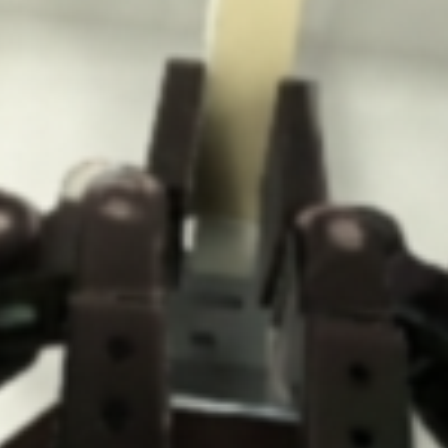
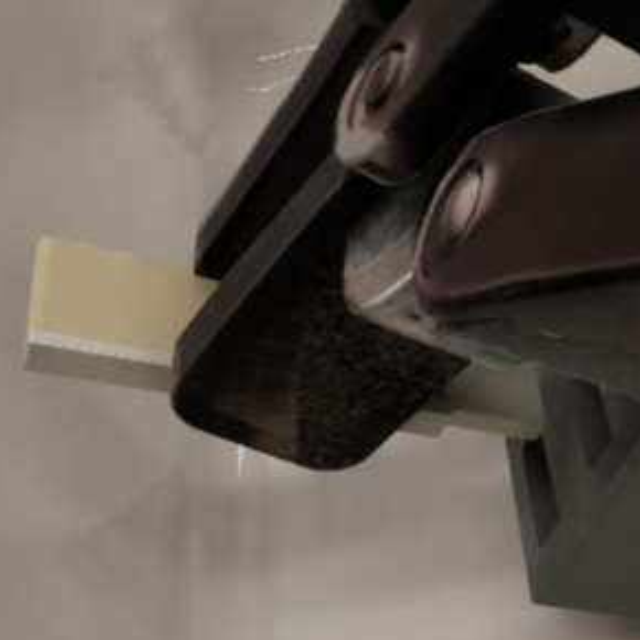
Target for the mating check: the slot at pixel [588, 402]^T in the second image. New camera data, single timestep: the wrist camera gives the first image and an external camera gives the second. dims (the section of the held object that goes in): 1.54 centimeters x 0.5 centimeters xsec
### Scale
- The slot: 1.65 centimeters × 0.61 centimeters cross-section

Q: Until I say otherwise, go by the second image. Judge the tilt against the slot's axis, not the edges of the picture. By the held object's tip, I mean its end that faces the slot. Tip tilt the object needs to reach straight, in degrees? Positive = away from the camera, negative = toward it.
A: -2°
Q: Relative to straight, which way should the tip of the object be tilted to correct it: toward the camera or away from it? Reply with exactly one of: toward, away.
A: toward
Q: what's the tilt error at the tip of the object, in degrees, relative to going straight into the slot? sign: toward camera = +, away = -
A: -2°
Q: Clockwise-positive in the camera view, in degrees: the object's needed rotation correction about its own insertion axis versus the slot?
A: -4°
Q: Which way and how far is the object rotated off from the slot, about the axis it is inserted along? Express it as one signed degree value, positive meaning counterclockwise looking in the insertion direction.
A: -4°
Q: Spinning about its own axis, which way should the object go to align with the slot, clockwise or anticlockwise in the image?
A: It should go anticlockwise.
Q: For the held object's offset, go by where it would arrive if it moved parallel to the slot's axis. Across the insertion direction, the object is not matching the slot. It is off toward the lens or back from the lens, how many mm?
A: Back from the lens, 5 mm.
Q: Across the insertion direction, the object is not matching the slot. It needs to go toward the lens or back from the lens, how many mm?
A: Toward the lens, 5 mm.
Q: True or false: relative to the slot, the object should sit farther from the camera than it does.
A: False
